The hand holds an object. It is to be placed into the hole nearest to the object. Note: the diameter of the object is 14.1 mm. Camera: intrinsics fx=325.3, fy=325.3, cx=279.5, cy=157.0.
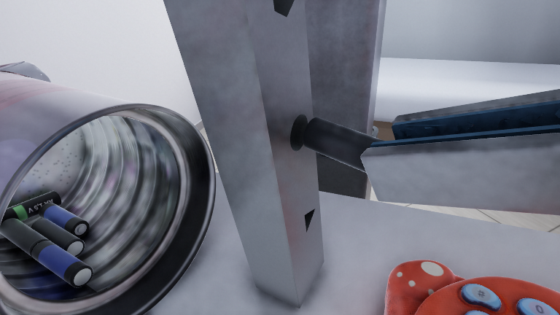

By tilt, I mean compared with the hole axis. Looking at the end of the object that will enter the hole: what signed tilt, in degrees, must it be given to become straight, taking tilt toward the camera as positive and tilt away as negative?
4°
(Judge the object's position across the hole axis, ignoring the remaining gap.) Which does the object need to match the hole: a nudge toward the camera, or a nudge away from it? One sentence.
It needs a nudge toward the camera.
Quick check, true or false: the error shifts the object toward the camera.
False
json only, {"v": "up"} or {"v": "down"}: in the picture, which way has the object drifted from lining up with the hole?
{"v": "up"}
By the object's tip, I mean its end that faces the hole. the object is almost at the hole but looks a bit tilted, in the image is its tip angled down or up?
its tip is angled up.
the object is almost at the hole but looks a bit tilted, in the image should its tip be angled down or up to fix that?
its tip should be angled down.
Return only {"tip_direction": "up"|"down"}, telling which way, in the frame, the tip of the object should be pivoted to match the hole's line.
{"tip_direction": "down"}
